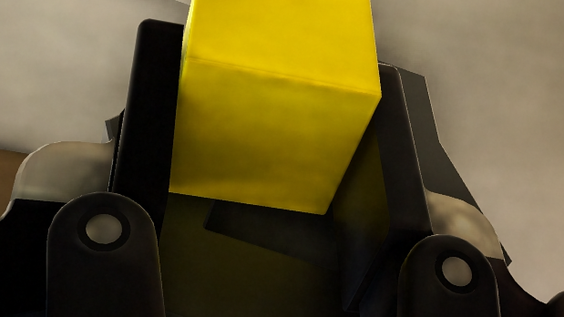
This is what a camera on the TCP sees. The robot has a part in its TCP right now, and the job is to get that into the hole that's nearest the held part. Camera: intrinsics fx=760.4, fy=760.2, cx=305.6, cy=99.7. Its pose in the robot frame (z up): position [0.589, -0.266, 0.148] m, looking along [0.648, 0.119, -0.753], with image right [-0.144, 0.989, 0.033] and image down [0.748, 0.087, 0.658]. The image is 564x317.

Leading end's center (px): [246, 142]
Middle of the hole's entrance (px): [312, 189]
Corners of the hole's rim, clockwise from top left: [248, 105], [402, 158], [387, 290], [201, 227]
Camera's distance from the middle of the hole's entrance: 14.3 cm
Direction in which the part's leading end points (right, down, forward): [-0.27, 0.71, 0.65]
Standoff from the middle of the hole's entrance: 4.8 mm
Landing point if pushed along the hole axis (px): [240, 159]
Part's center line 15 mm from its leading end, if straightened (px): [267, 81]
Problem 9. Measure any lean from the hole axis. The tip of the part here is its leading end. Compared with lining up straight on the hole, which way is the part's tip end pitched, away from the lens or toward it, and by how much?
Away from the lens, 2°
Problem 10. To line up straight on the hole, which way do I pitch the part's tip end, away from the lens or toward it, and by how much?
Toward the lens, 2°
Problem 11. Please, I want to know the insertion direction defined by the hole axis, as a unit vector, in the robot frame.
[0.99, -0.14, 0.00]
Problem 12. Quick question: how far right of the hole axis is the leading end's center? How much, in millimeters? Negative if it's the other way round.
-14.5
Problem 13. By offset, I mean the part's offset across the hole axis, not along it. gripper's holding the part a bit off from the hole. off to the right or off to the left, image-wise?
to the left
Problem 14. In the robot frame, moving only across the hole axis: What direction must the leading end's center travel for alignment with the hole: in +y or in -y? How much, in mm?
+y, 13.7 mm
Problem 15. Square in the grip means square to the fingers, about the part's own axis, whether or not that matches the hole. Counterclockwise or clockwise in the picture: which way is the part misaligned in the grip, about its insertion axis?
clockwise
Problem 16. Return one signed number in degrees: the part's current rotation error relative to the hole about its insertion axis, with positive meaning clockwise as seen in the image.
-12
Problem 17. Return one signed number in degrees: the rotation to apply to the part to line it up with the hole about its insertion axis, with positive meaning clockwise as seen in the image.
12
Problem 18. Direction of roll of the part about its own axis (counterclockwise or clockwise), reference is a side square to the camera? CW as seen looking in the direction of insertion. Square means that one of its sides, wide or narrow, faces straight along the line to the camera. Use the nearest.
Counterclockwise
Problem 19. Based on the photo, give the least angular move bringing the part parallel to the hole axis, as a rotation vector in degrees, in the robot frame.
[0, -1, -1]
